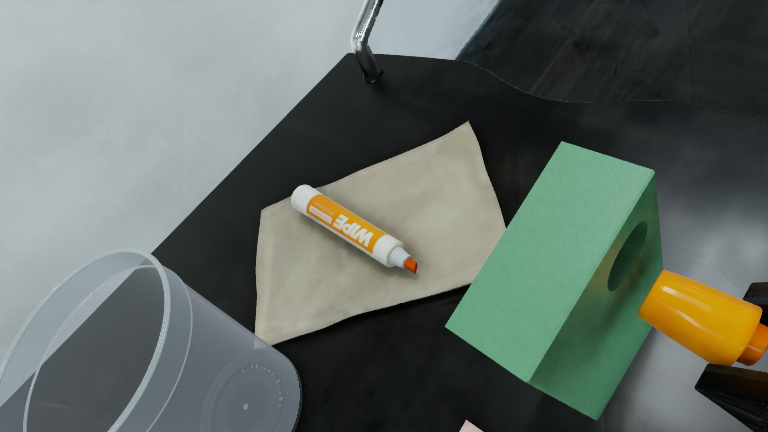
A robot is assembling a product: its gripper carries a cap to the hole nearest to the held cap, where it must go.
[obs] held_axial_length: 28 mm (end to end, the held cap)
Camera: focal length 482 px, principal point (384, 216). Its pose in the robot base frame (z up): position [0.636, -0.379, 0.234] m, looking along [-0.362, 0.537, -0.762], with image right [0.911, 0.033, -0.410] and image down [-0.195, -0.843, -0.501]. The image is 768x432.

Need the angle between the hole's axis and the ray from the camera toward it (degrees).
78°
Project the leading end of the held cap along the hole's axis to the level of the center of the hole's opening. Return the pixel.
(626, 281)
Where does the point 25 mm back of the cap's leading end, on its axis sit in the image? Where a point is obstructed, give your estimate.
(749, 343)
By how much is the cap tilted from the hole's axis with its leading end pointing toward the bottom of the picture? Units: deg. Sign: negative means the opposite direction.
-3
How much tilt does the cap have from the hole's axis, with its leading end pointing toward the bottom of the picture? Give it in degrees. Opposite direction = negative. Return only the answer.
-3
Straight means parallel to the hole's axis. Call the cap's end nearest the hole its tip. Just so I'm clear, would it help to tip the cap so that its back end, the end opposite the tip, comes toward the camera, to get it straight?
Yes
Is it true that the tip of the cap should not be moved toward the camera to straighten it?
Yes
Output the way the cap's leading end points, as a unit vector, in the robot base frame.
[-0.77, 0.62, 0.14]
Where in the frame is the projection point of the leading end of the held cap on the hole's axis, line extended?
(652, 267)
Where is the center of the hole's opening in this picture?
(627, 256)
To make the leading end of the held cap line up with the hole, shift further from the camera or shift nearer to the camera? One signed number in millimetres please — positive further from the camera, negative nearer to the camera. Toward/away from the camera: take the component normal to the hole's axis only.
-12
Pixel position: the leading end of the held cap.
(649, 292)
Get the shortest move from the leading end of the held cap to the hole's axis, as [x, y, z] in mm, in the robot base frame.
[1.0, 1.2, 13.4]
